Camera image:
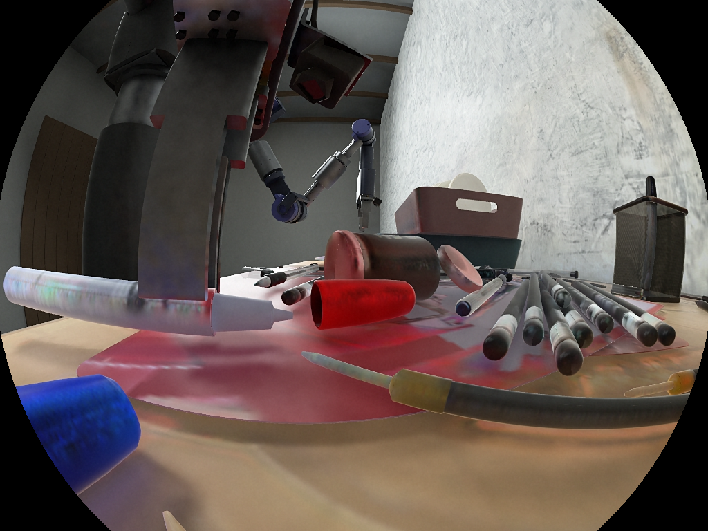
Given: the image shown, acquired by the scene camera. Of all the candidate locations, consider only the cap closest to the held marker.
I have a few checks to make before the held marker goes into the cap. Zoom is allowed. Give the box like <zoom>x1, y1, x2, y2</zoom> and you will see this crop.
<zoom>150, 220, 330, 400</zoom>
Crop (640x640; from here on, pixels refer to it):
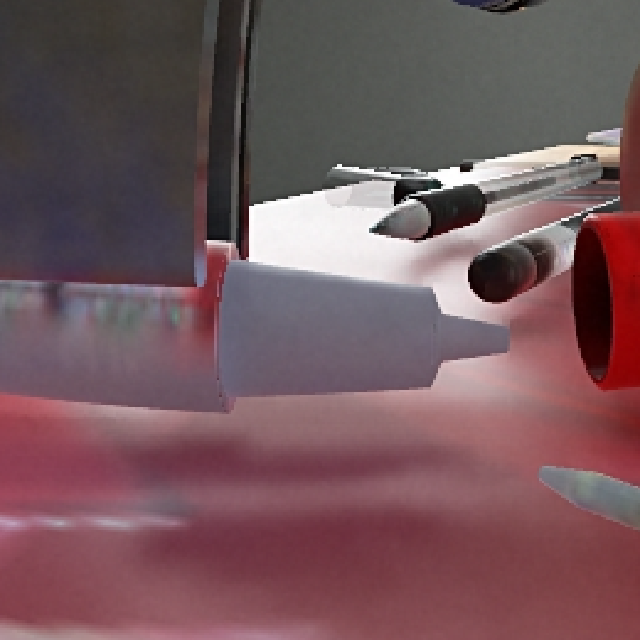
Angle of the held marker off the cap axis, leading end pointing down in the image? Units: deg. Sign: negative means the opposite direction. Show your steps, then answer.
Leading end at (507, 339)
30 mm back along its center line: (169, 323)
If it were straight, that would be at (169, 352)
The difference has a component of 29.7 px up in the image
At about 11.81 px/mm, that's 29.7 / 11.81 = 2.5 mm
Its back end leans asin(2.5 / 30) = 5° that way, so its leading end points down in the image
Answer: 5
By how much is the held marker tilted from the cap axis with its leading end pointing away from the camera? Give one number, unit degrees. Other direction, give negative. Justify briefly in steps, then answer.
Leading end at (507, 339)
30 mm back along its center line: (169, 323)
If it were straight, that would be at (169, 352)
The difference has a component of 0.7 px farther from the camera
At about 2.46 px/mm, that's 0.7 / 2.46 = 0.3 mm
Its back end leans asin(0.3 / 30) = 1° that way, so its leading end points closer to the camera
Answer: -1
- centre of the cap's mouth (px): (590, 303)
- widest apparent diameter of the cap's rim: 151 px
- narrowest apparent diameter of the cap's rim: 38 px
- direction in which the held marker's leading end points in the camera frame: [0.92, 0.07, 0.38]
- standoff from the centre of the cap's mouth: 7.8 mm
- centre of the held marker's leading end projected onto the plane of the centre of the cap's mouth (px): (592, 333)
